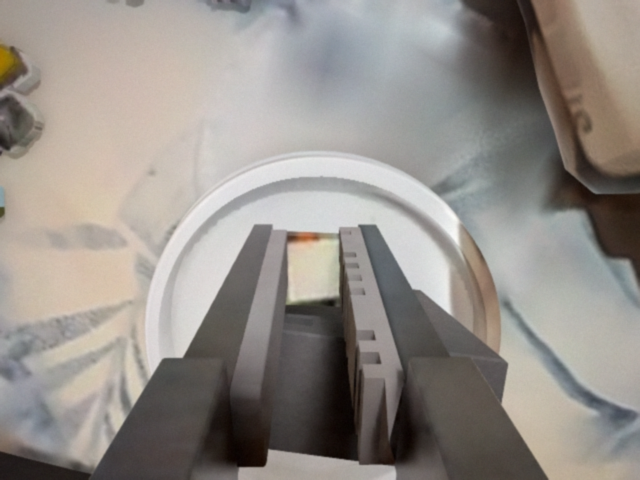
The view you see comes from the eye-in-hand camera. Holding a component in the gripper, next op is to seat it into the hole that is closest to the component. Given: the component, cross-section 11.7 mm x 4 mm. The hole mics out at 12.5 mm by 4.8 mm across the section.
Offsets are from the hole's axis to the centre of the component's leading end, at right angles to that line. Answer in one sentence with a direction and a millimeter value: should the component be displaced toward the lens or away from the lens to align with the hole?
It should be displaced 3 mm toward the lens.
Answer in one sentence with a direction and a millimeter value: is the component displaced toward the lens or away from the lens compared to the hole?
It is displaced 3 mm away from the lens.
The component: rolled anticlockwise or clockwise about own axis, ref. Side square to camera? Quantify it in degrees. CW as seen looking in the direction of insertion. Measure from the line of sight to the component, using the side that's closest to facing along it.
anticlockwise, 1.3°
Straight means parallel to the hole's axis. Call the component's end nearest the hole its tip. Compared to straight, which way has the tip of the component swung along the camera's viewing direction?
Away from the camera
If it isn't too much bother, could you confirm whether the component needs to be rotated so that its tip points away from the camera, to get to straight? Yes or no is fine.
No
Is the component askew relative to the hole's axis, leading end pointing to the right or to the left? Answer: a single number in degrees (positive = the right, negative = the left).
5.0
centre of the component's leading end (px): (313, 301)
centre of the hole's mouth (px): (281, 318)
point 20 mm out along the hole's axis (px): (294, 219)
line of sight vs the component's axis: 67.8°
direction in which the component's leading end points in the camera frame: [-0.05, 0.97, 0.23]
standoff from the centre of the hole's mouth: 4 mm
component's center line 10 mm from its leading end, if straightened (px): (319, 253)
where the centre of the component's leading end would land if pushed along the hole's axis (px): (311, 319)
